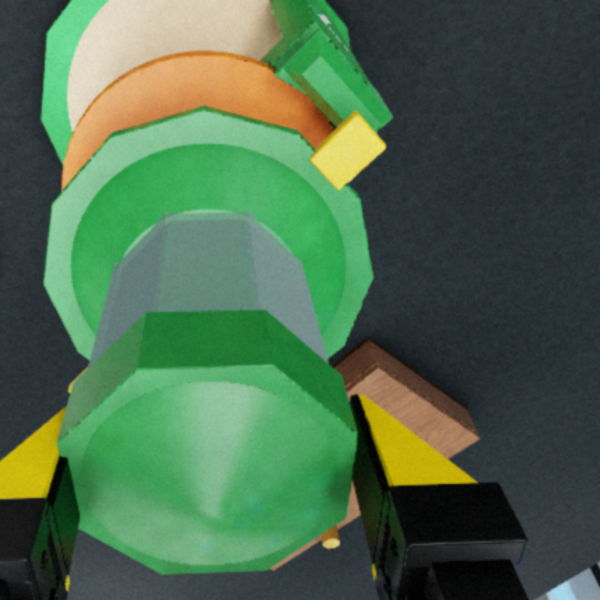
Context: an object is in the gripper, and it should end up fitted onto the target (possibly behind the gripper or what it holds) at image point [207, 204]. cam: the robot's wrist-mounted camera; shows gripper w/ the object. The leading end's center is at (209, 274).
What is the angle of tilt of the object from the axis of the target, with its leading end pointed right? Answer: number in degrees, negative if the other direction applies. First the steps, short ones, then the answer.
Leading end at (209, 274)
50 mm back along its center line: (210, 358)
If it were straight, that would be at (215, 375)
The difference has a component of 4.3 px left
At about 3.59 px/mm, that's 4.3 / 3.59 = 1.2 mm
Its tail end leans asin(1.2 / 50) = 1° that way, so its leading end points right
=> 1
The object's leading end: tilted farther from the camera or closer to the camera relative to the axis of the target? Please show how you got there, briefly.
If it were straight, the object would be seen about 35° from end-on
It's seen about 28° from end-on
Its tail end leans 35 - 28 = 7° closer to the camera, so its leading end points farther from the camera
=> Farther
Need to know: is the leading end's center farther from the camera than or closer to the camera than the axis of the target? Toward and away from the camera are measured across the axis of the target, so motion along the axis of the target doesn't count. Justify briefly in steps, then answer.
Leading end at (209, 274), target at (207, 204)
Gap along the axis ≈ 45.4 mm
Pushed straight on, it lands at (206, 207)
Its miss has a component of 3.0 px farther from the camera
Scale that way ≈ 2.31 px/mm
Offset = 3.0 / 2.31 = 1.3 mm
=> Farther
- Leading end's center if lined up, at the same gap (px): (211, 270)
